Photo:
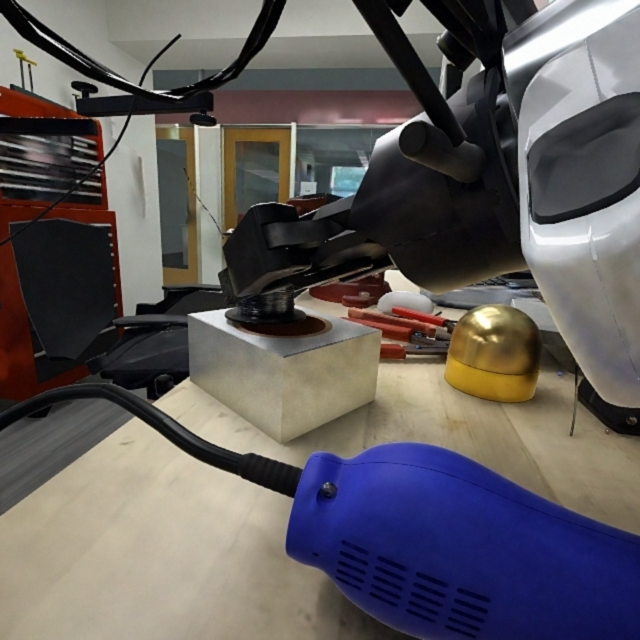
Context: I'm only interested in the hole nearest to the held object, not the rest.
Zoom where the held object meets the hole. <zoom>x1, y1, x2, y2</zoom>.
<zoom>110, 150, 400, 440</zoom>
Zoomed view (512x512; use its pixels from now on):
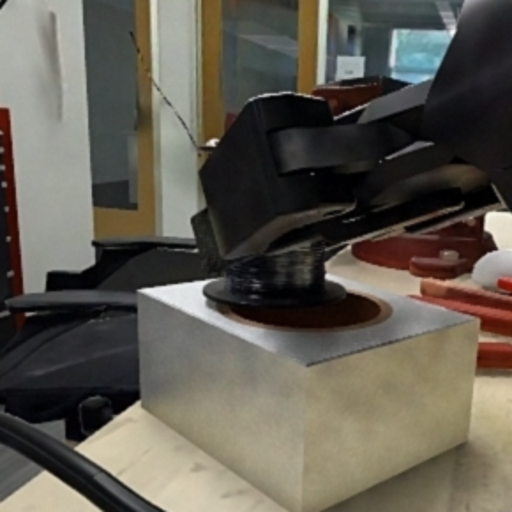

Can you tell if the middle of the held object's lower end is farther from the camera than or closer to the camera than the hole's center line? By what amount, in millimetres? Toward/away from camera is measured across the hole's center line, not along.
Unclear from this view: probably between 2.0 mm farther and 13.0 mm farther. I'd look again from closer, or from another side.

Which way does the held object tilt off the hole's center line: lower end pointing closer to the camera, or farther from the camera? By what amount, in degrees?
2° closer

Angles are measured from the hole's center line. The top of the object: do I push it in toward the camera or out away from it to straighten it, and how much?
In toward the camera, 2 degrees

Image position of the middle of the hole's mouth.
[305, 305]

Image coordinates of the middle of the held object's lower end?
[275, 292]

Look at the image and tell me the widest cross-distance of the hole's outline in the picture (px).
153

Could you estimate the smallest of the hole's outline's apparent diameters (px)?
41

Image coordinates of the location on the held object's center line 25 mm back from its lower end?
[276, 228]

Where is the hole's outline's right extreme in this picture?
[380, 307]

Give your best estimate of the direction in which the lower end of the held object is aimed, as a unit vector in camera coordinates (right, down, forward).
[-0.04, 0.97, 0.23]

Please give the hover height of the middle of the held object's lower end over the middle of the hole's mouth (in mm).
3.1

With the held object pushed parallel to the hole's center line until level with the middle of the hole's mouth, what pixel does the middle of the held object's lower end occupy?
[275, 300]

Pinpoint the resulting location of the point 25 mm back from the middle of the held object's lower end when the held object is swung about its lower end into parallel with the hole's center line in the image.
[276, 228]
